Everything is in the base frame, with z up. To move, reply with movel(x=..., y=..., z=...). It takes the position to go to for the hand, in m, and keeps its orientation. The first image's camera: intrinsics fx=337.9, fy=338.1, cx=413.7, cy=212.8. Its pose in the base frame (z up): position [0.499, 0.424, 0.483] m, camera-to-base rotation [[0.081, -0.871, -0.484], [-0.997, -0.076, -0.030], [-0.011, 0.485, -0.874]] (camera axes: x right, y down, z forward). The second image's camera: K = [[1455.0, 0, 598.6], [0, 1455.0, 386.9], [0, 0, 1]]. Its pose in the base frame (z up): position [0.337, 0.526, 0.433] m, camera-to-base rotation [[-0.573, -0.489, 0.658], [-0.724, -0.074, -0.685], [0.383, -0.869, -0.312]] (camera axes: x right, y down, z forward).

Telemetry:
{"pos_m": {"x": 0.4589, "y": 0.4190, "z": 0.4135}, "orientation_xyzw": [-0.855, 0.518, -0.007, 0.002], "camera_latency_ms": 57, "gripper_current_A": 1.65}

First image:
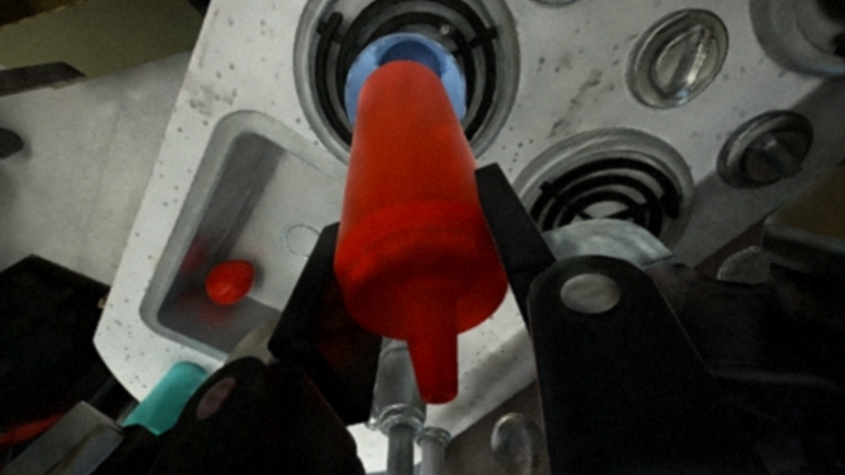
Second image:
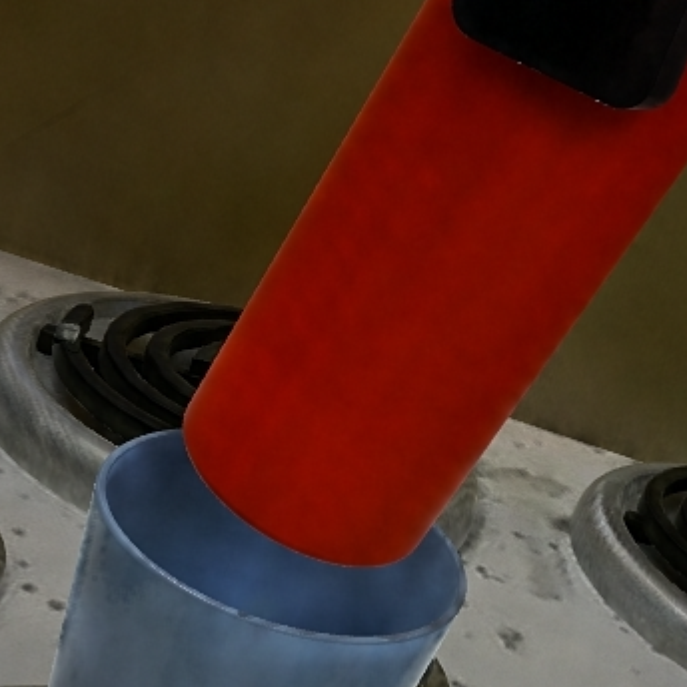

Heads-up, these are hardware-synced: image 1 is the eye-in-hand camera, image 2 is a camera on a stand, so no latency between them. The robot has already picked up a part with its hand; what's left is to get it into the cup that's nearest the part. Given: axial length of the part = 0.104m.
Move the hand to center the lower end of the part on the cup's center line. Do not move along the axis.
movel(x=0.4589, y=0.4182, z=0.4135)
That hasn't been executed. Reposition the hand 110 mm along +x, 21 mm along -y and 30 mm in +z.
movel(x=0.5689, y=0.3980, z=0.4435)
